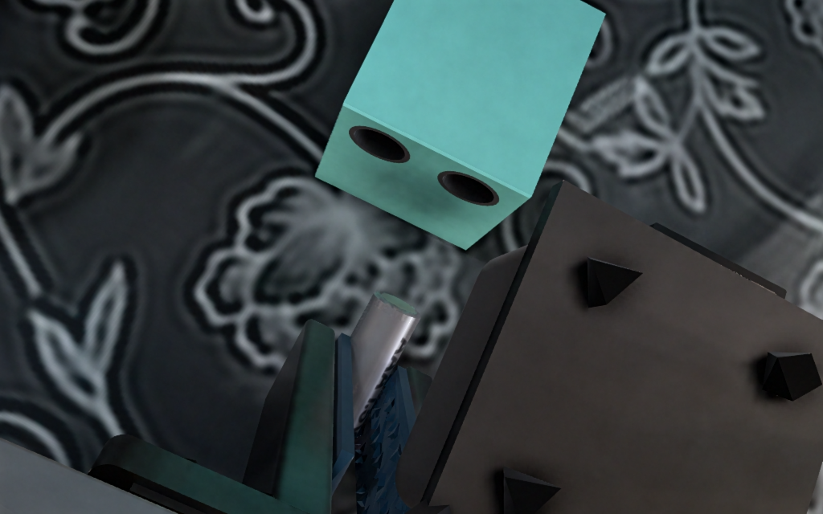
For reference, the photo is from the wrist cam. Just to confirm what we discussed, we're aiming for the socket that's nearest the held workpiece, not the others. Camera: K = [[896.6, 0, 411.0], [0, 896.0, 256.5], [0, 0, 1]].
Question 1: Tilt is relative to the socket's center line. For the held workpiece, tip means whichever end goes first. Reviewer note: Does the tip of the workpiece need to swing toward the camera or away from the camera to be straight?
The tip needs to swing 25° away from the camera.
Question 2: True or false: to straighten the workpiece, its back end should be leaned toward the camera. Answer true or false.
true
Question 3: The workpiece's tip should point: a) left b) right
a
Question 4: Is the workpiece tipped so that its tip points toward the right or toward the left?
Its tip points toward the right.
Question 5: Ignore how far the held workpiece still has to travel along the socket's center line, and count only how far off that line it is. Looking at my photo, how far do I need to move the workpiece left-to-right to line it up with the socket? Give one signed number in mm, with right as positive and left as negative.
+3.6 mm
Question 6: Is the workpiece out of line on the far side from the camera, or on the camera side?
On the camera side, 2.6 mm.
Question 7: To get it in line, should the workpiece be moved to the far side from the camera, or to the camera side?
To the far side from the camera, 2.6 mm.
